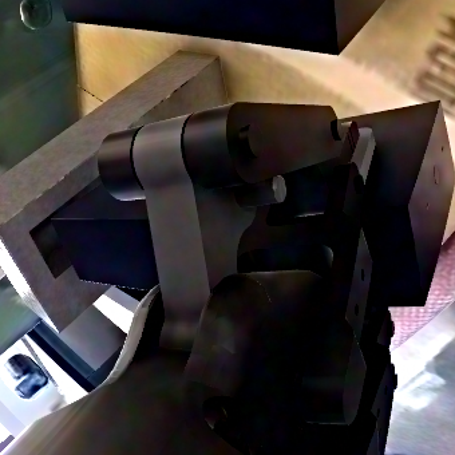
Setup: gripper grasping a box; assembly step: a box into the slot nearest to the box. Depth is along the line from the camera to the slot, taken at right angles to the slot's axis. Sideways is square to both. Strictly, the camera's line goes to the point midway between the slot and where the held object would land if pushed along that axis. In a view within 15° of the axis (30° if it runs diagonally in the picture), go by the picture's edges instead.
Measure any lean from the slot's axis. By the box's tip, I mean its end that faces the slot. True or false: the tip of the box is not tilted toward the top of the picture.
True
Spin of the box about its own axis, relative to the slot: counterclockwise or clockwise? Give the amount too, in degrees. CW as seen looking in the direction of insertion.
clockwise, 10°
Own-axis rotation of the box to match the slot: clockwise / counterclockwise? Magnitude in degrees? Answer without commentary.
counterclockwise, 10°
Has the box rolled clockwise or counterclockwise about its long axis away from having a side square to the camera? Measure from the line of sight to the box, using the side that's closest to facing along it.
counterclockwise
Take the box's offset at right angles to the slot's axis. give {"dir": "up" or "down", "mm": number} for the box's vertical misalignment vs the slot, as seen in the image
{"dir": "up", "mm": 5.2}
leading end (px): [118, 210]
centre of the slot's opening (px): [97, 211]
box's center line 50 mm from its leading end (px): [194, 208]
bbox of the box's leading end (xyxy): [49, 149, 173, 280]
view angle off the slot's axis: 46°
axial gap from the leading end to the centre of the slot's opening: 15.0 mm
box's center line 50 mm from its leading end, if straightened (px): [193, 246]
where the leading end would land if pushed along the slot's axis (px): [99, 201]
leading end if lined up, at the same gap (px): [115, 221]
